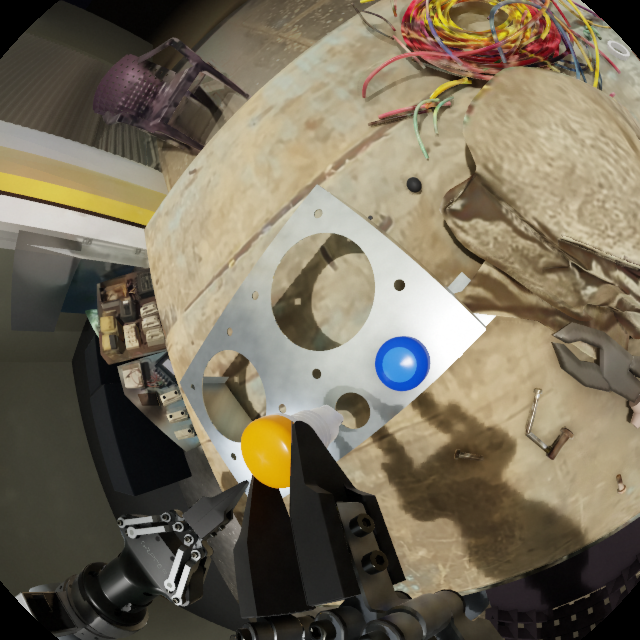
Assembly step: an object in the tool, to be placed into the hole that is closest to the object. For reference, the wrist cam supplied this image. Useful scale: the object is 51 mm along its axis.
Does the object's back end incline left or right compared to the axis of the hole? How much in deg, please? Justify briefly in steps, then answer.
Leading end at (330, 420)
50 mm back along its center line: (263, 457)
If it were straight, that would be at (262, 455)
The difference has a component of 0.9 px right
At about 2.34 px/mm, that's 0.9 / 2.34 = 0.4 mm
Its back end leans asin(0.4 / 50) = 0° that way
Answer: 0°
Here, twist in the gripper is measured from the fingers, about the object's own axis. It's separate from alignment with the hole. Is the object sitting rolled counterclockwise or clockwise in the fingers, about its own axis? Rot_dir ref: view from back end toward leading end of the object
Counterclockwise
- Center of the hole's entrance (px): (352, 410)
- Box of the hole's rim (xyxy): [335, 392, 370, 428]
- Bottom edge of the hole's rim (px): (351, 428)
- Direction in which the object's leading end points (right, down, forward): [0.48, 0.03, 0.88]
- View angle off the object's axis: 32°
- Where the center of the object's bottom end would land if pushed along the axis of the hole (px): (350, 408)
